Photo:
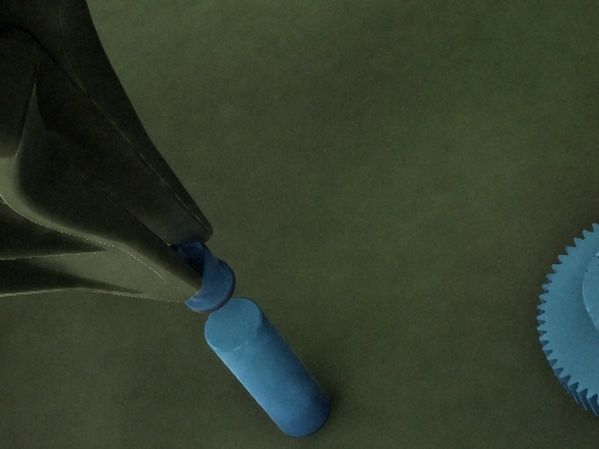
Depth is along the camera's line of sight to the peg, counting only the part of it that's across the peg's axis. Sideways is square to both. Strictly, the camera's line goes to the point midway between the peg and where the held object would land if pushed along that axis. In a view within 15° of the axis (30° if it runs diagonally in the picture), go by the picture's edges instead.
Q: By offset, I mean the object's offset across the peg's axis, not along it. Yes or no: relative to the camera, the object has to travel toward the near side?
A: Yes
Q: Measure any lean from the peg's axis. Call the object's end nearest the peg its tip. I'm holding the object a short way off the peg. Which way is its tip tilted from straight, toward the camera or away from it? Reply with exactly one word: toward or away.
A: away
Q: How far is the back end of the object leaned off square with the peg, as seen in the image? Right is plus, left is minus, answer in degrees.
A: -4°
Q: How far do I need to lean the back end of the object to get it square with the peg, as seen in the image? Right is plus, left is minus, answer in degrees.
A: 4°
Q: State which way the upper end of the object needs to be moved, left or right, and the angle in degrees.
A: Right, 4 degrees
